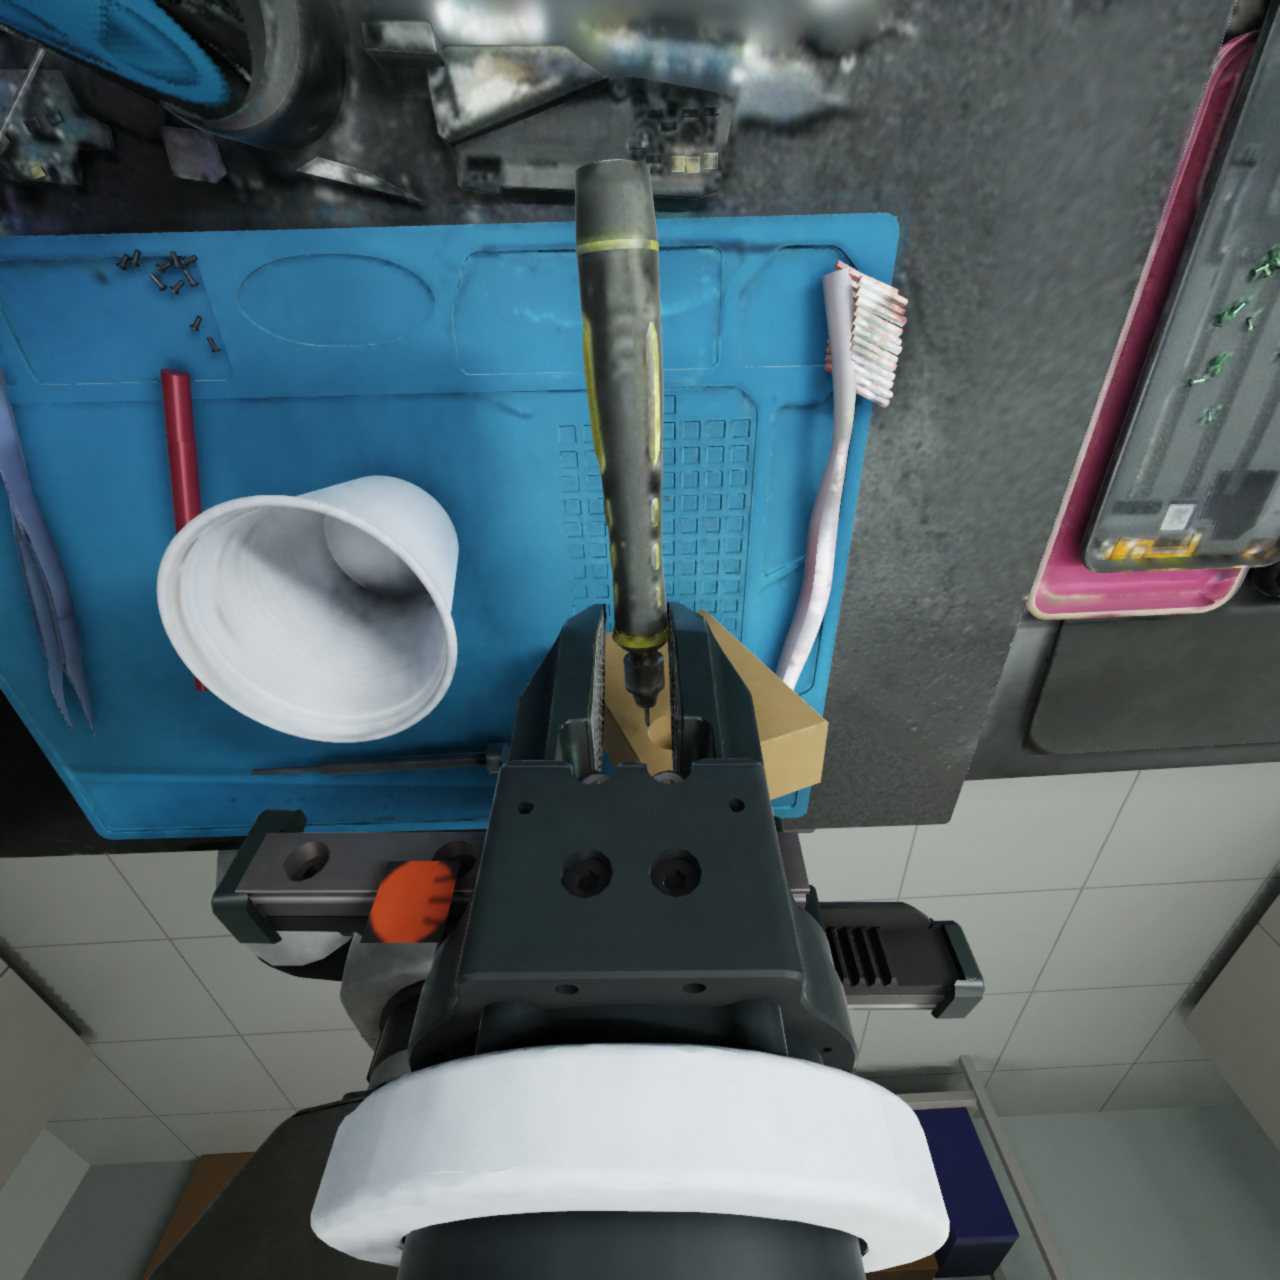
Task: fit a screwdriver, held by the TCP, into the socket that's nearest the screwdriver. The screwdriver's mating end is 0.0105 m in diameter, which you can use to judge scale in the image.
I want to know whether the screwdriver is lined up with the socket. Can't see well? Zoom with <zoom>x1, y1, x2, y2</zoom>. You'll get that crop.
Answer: <zoom>550, 600, 730, 780</zoom>
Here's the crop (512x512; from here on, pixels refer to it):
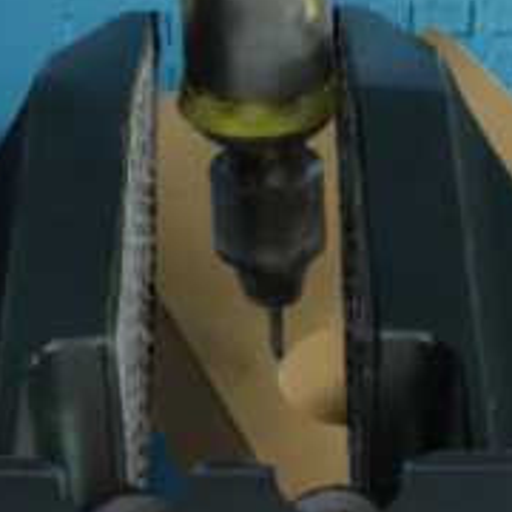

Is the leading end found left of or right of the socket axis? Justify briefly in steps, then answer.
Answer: Leading end at [278, 358], socket at [358, 373]
Gap along the axis ≈ 2.6 mm
Pushed straight in, it lands at [279, 379]
Its miss has a component of 78.9 px left
Scale that way ≈ 10.31 px/mm
Offset = 78.9 / 10.31 = 7.7 mm
Answer: Left

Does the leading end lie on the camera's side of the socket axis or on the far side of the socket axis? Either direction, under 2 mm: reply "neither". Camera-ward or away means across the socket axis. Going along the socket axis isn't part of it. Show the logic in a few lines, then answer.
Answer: Leading end at [278, 358], socket at [358, 373]
Gap along the axis ≈ 2.6 mm
Pushed straight in, it lands at [279, 379]
Its miss has a component of 2.5 px towards the camera
Scale that way ≈ 6.61 px/mm
Offset = 2.5 / 6.61 = 0.4 mm
Answer: neither

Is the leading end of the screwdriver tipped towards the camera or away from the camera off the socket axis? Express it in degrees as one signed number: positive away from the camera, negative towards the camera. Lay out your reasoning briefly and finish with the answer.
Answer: Leading end at [278, 358]
30 mm back along its center line: [260, 75]
If it were straight, that would be at [262, 88]
The difference has a component of 13.4 px away from the camera
At about 5.61 px/mm, that's 13.4 / 5.61 = 2.4 mm
Its rear end leans asin(2.4 / 30) = 5° that way, so its leading end points towards the camera
Answer: -5

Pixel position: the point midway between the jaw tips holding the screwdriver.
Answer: [261, 25]

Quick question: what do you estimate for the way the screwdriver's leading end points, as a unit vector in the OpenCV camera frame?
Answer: [0.06, 0.90, 0.44]

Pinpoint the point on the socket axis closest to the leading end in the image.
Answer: [357, 352]
